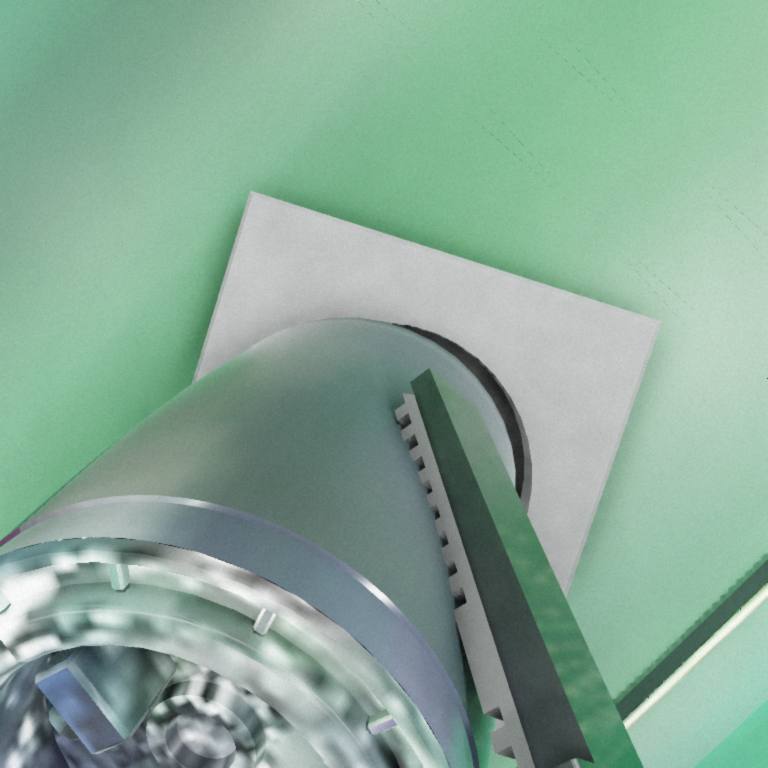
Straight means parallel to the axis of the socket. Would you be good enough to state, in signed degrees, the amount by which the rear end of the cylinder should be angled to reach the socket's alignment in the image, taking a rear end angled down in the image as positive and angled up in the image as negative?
-14°

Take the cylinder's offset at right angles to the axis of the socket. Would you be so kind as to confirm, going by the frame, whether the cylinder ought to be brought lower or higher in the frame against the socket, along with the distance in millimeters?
Lower, 2.7 mm

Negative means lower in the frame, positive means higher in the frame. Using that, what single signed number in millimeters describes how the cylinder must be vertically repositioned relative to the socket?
-2.7 mm

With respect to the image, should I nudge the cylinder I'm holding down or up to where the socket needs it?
down

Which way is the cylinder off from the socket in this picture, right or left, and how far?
Left, 4.5 mm

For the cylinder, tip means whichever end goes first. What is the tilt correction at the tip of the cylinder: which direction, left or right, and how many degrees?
Left, 8°
